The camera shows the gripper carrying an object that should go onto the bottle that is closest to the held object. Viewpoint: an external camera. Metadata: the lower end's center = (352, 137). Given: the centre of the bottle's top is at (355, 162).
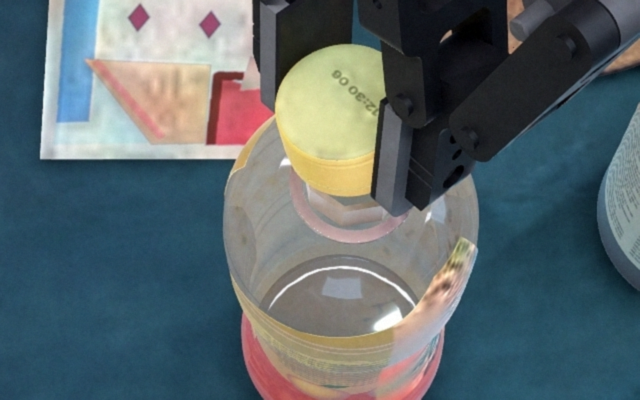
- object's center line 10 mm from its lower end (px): (346, 116)
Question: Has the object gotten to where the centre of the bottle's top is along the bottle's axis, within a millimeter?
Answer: no
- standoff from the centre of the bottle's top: 24.2 mm
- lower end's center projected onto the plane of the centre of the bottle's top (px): (350, 168)
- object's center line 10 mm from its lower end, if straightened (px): (353, 123)
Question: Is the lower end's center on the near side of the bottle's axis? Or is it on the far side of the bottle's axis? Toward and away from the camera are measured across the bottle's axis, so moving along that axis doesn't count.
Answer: near side
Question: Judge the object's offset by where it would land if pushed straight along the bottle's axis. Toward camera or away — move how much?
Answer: 1.6 mm away from the camera.
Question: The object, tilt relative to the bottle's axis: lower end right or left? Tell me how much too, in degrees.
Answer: 9 degrees right
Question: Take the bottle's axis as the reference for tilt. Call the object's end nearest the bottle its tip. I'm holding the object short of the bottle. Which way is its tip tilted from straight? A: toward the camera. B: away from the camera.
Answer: A
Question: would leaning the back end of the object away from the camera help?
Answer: no
